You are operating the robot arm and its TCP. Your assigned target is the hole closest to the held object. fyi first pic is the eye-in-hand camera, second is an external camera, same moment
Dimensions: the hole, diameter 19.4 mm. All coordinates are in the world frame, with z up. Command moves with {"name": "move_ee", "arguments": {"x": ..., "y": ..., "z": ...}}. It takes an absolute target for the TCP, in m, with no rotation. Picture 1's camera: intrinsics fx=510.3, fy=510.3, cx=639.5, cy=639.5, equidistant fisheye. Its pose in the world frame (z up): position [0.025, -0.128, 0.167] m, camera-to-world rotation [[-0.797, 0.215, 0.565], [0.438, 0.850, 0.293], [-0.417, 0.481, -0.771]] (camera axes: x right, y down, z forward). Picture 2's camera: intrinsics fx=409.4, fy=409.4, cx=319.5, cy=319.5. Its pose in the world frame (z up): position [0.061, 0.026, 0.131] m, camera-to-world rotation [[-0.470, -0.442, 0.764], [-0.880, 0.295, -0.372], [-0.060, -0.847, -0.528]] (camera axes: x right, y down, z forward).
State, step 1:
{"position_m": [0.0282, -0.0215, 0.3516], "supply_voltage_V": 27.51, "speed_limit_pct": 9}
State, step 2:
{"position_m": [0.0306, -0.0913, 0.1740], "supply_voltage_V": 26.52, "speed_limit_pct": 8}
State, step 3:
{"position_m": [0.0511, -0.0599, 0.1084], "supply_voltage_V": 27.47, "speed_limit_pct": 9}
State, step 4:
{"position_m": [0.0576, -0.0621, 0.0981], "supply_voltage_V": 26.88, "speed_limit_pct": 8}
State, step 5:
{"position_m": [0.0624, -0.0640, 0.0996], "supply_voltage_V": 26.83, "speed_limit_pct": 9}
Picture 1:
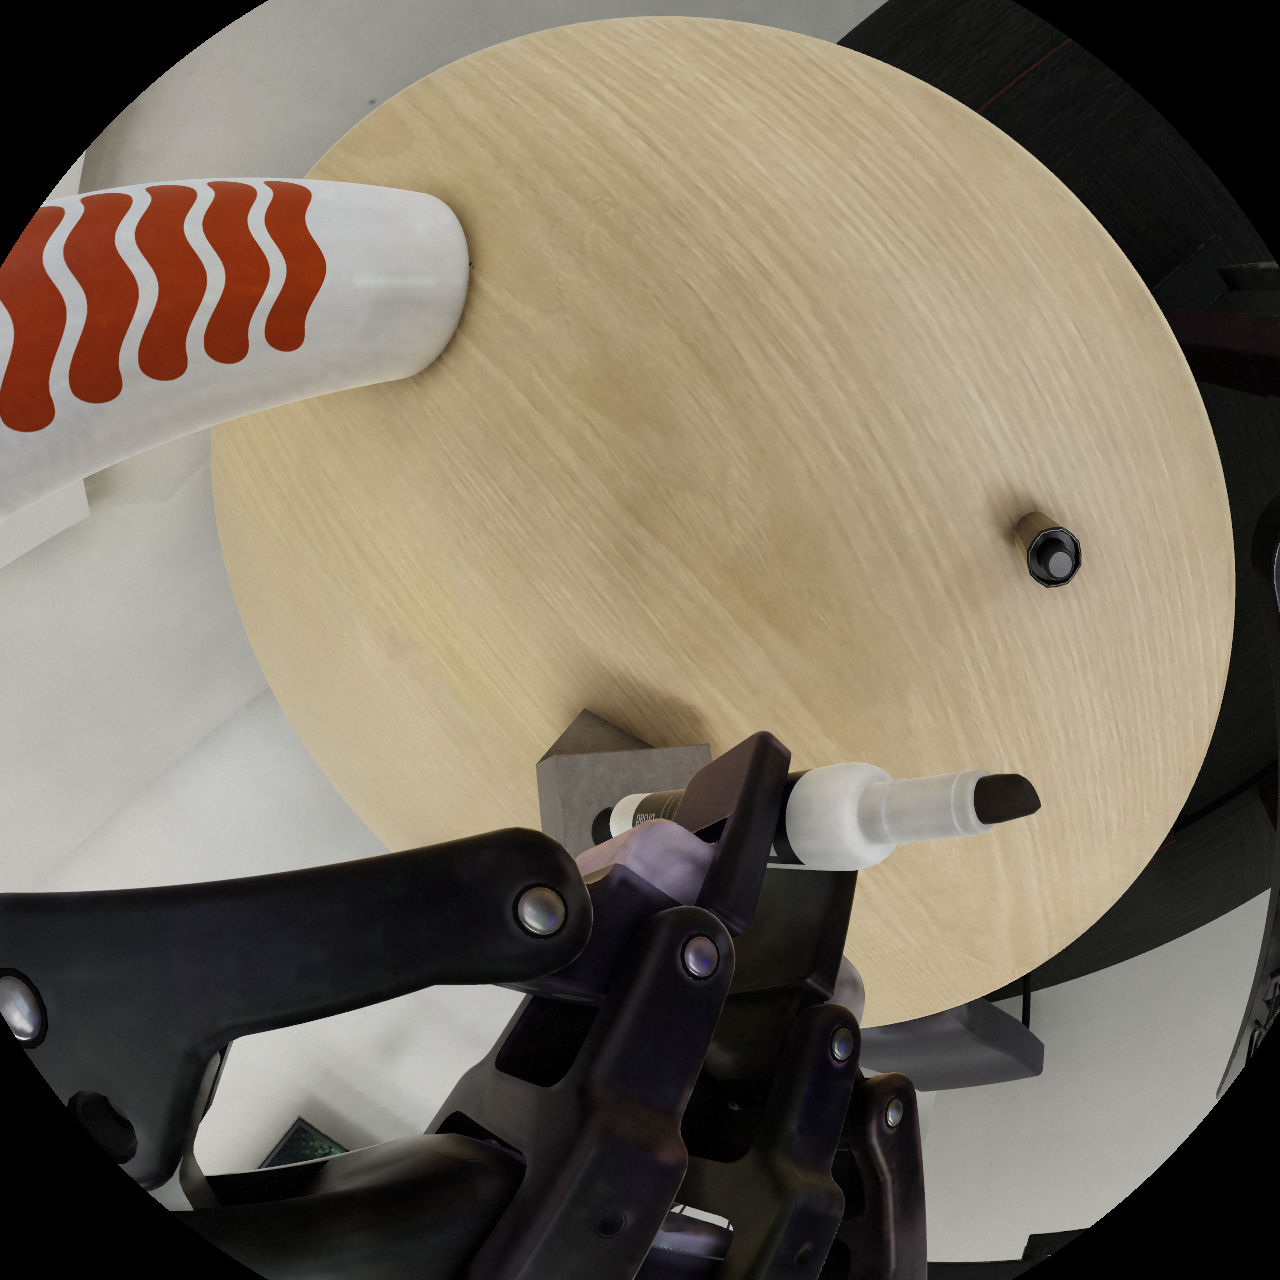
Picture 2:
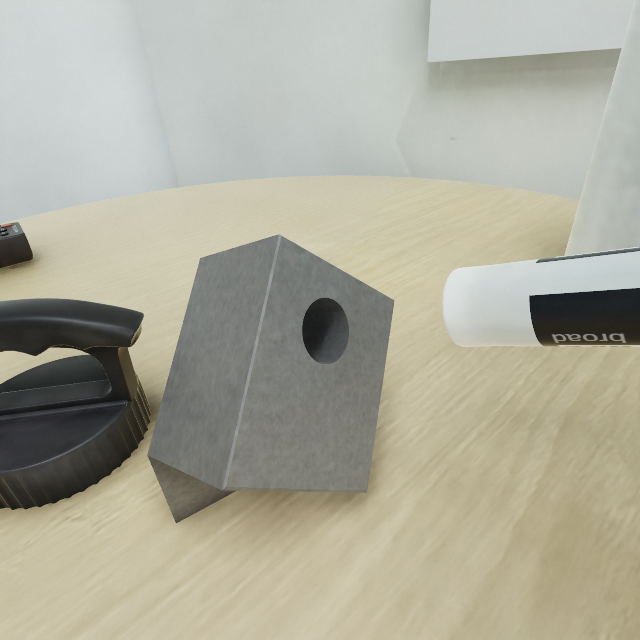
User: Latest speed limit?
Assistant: 9%

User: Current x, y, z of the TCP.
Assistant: [0.0624, -0.0640, 0.0996]

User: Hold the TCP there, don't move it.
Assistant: {"name": "move_ee", "arguments": {"x": 0.0624, "y": -0.0640, "z": 0.0996}}
